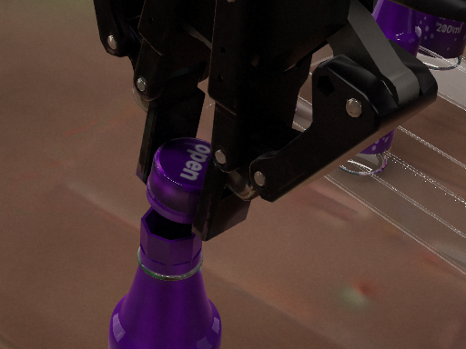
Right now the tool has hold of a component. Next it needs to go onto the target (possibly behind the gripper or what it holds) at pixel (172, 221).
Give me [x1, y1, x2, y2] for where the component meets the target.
[120, 140, 270, 290]
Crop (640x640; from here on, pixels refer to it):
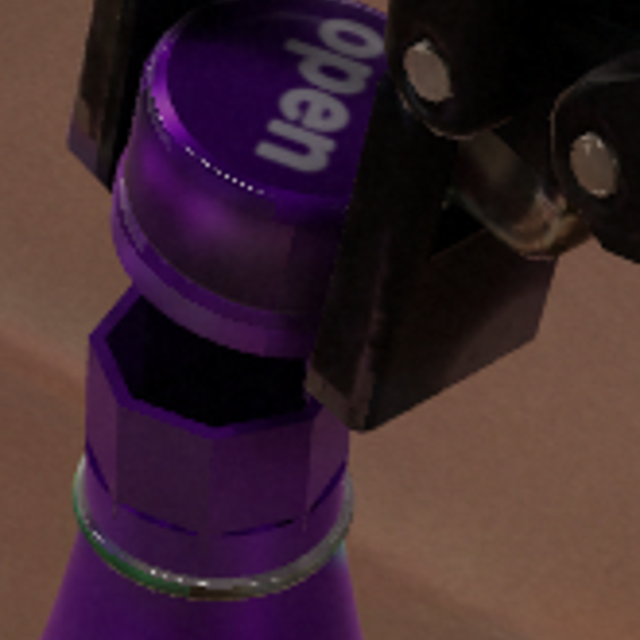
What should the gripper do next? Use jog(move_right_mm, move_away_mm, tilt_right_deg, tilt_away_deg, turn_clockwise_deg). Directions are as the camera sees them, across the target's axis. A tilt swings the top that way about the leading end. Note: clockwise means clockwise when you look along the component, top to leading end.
jog(-4.1, -0.5, -6, 6, 0)
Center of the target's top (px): (222, 347)
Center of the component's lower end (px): (276, 233)
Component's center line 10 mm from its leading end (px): (295, 153)
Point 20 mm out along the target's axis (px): (233, 173)
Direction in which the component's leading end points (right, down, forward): [-0.21, 0.70, 0.68]
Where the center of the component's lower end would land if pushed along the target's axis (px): (268, 346)
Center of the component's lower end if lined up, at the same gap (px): (229, 234)
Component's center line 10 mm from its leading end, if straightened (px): (282, 143)
